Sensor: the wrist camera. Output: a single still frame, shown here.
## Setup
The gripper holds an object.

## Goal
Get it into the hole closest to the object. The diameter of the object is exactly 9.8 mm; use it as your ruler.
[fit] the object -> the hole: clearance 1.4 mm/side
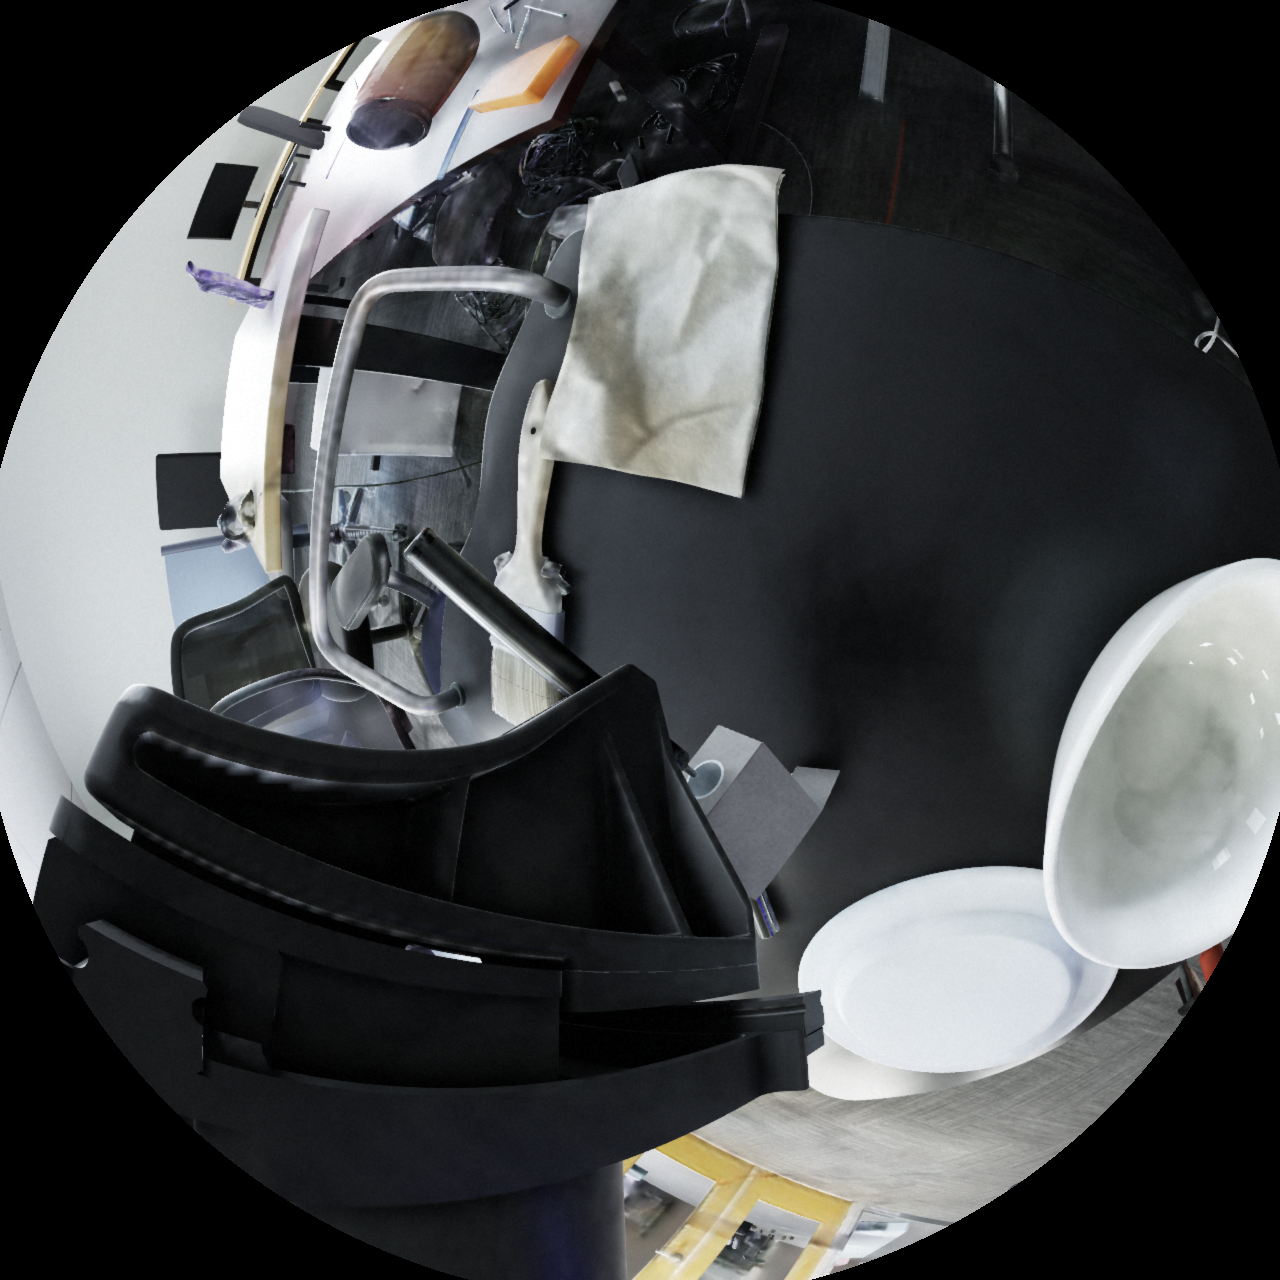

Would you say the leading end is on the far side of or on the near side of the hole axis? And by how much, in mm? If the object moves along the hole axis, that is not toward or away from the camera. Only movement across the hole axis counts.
3.9 mm to the far side
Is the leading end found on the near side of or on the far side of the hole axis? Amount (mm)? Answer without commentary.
3.9 mm to the far side
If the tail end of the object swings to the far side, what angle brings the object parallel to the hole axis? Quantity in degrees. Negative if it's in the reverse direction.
4
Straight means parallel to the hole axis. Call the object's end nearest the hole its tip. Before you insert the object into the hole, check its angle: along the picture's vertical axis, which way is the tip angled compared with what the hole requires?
Up
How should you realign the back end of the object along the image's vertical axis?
Tilt it up
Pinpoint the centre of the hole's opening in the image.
(704, 779)
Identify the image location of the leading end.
(695, 775)
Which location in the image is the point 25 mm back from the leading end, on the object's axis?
(646, 737)
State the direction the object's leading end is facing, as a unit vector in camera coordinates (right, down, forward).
[0.63, 0.61, 0.47]
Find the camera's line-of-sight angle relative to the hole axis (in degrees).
49
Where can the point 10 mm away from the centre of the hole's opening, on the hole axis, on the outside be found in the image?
(685, 762)
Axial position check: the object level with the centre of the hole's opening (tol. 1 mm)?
Yes
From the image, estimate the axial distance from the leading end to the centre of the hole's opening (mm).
0.3
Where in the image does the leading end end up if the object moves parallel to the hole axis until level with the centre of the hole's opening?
(696, 775)
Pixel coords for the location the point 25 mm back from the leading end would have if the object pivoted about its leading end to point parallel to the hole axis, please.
(647, 730)
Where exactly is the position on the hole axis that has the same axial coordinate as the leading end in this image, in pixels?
(703, 778)
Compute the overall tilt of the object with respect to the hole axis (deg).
5
